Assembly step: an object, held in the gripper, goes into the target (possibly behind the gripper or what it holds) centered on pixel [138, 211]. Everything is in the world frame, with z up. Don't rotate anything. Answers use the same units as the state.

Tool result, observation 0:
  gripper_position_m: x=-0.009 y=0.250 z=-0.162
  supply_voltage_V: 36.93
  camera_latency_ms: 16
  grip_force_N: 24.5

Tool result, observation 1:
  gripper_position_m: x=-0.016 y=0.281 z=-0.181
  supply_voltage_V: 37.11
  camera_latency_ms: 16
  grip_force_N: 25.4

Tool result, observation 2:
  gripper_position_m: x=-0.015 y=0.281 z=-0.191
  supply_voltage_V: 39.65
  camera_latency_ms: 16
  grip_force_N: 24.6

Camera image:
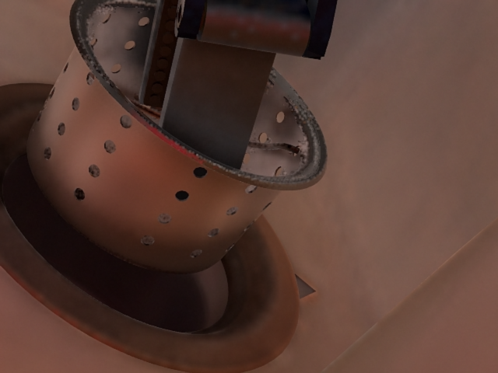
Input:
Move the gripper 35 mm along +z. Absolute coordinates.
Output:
x=-0.015 y=0.281 z=-0.156
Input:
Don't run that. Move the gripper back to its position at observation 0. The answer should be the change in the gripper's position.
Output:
x=0.006 y=-0.031 z=0.029
